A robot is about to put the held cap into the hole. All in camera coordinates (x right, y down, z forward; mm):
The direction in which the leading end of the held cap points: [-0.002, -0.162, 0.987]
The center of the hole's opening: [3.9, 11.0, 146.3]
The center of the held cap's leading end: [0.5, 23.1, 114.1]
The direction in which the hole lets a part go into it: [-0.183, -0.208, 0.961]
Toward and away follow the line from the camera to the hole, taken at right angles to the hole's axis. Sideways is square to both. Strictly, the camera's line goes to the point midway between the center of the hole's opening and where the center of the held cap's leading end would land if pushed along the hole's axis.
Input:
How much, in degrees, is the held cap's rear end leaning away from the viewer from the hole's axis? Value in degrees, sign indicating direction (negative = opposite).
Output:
-8

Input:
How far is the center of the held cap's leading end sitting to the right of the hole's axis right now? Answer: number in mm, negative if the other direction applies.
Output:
-10.8

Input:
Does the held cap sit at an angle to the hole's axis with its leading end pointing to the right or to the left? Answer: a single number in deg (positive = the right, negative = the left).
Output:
8
